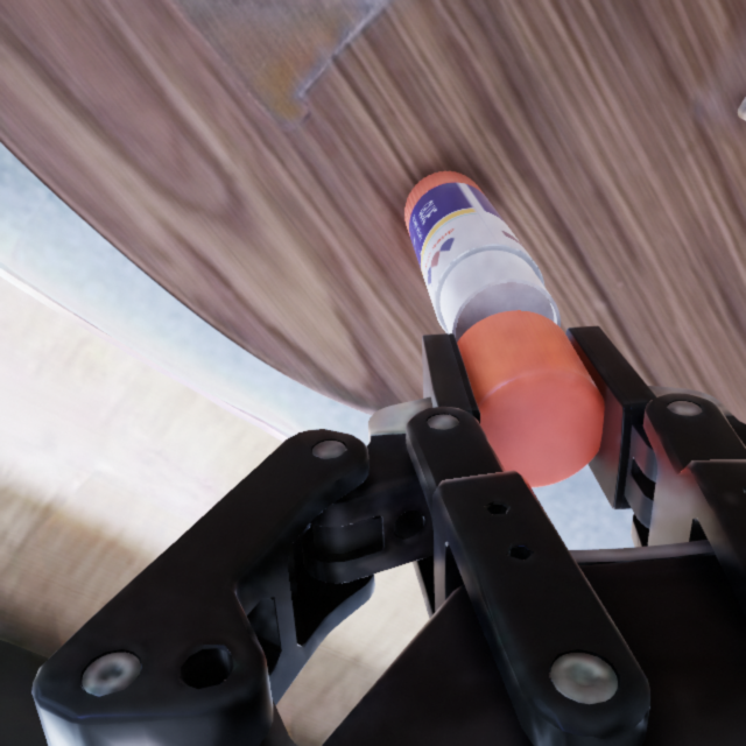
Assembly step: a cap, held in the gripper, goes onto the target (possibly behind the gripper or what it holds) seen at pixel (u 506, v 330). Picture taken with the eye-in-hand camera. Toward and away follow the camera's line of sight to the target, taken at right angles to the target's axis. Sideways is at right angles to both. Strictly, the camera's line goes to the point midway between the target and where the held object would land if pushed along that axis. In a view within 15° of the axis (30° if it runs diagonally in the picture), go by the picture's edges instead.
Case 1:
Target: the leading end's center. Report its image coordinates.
[510, 367]

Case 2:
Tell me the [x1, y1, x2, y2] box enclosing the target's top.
[452, 278, 560, 379]

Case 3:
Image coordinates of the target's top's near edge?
[484, 285]

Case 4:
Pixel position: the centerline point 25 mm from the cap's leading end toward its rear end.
[538, 431]

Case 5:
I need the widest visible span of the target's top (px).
112 px

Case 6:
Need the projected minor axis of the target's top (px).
97 px

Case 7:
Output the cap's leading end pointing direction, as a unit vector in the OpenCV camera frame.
[-0.06, -0.48, 0.87]

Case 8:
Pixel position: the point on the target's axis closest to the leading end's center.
[512, 342]

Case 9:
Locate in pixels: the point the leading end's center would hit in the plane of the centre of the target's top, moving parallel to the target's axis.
[504, 355]

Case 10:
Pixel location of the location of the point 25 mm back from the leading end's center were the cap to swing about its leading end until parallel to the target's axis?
[538, 427]

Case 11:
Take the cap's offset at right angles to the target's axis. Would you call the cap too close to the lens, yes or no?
No

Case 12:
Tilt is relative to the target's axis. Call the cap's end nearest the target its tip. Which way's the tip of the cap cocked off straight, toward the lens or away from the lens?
Toward
